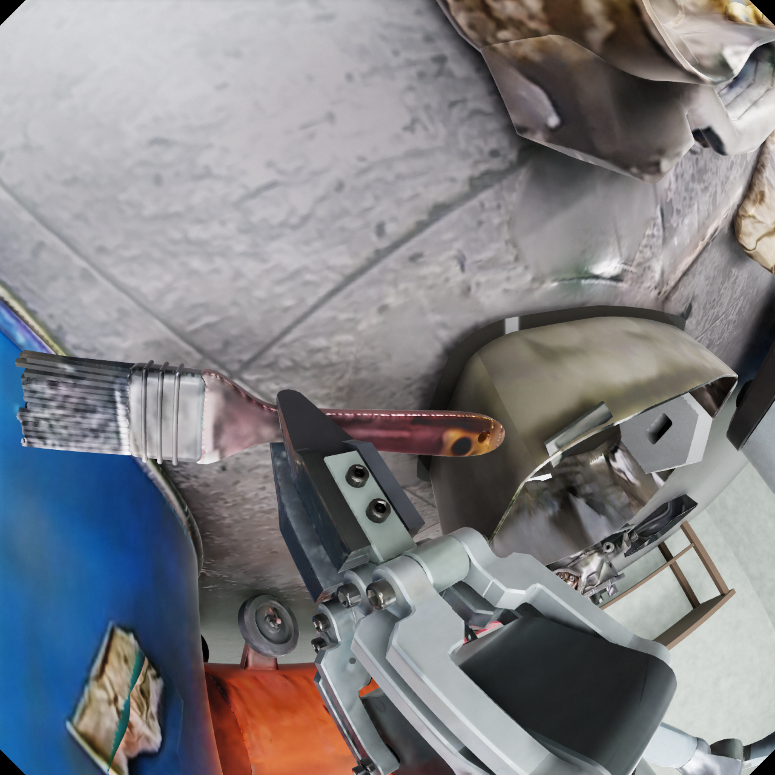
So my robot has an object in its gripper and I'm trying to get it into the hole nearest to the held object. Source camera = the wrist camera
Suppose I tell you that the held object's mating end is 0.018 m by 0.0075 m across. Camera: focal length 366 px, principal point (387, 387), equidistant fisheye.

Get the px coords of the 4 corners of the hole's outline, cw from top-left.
(662, 411), (673, 423), (653, 445), (643, 433)
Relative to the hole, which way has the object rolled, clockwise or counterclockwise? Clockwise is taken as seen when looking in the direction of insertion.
Counterclockwise
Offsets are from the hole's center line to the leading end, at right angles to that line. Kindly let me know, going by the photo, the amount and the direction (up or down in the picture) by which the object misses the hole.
Down, 11 mm
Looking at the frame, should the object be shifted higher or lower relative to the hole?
Higher
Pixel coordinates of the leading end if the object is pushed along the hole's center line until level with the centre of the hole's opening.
(643, 441)
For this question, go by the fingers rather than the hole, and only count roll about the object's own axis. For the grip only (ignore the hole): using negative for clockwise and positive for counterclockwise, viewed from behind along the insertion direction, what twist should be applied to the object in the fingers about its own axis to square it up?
-23°
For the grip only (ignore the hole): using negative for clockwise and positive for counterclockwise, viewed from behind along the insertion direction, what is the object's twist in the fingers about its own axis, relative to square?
23°
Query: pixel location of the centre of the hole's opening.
(658, 428)
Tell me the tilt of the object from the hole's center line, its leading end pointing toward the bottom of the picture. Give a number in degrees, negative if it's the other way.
-1
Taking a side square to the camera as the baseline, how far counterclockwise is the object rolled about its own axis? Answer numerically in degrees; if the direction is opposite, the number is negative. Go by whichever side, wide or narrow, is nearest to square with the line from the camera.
-23
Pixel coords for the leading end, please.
(500, 435)
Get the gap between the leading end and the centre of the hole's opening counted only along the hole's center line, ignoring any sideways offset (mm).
163 mm
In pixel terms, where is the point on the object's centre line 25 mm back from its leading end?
(456, 434)
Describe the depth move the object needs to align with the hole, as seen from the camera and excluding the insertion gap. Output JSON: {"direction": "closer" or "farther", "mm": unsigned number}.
{"direction": "closer", "mm": 12}
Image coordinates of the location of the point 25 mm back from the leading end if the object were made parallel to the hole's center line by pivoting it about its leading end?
(456, 432)
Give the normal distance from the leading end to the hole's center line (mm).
16 mm
